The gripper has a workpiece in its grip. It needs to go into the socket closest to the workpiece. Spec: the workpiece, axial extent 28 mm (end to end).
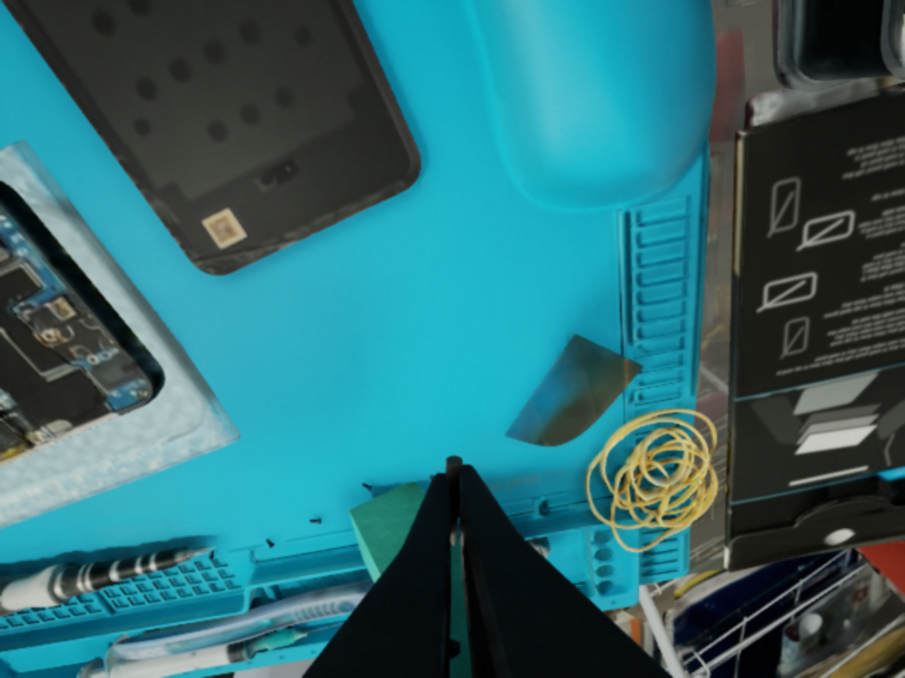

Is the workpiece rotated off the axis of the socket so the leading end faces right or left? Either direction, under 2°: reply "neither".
left

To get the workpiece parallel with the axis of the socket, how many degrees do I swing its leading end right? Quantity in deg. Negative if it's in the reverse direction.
7

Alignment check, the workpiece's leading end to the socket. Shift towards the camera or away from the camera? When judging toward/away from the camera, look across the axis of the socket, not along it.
towards

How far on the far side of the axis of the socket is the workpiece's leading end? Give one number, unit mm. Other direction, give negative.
5.3
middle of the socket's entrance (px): x=451, y=648
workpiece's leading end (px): x=453, y=544
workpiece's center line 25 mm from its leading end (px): x=454, y=468
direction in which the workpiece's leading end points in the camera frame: [-0.01, 0.89, 0.45]
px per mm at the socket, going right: 3.7
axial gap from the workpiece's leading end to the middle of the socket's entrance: 32.9 mm
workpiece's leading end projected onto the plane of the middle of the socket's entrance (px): x=466, y=625
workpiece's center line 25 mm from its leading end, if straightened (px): x=440, y=469
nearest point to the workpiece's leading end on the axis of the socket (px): x=435, y=567
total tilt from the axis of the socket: 7°
